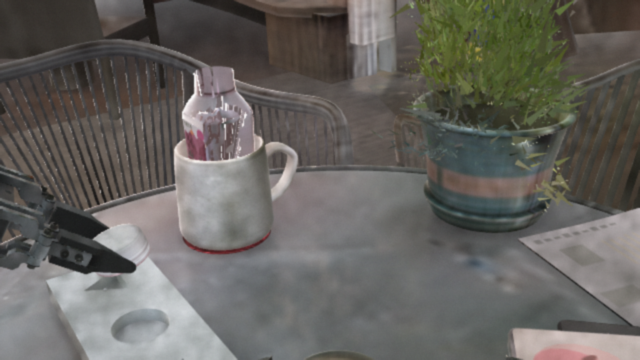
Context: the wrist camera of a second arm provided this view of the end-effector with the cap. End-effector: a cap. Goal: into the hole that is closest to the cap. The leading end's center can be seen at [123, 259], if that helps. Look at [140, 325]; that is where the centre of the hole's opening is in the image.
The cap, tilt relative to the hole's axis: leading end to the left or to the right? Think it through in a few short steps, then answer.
Leading end at [123, 259]
10 mm back along its center line: [117, 248]
If it were straight, that would be at [120, 247]
The difference has a component of 3.3 px to the left
At about 1.43 px/mm, that's 3.3 / 1.43 = 2.3 mm
Its rear end leans asin(2.3 / 10) = 13° that way, so its leading end points to the right
Final answer: right
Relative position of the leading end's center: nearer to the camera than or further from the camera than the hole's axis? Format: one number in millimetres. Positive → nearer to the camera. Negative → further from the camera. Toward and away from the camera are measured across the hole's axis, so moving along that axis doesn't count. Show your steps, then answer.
Leading end at [123, 259], hole at [140, 325]
Gap along the axis ≈ 52.5 mm
Pushed straight in, it lands at [133, 317]
Its miss has a component of 9.0 px further from the camera
Scale that way ≈ 0.74 px/mm
Offset = 9.0 / 0.74 = 12.2 mm
Final answer: -12.2
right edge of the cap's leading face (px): [150, 247]
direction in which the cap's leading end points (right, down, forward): [0.25, 0.85, 0.46]
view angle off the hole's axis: 55°
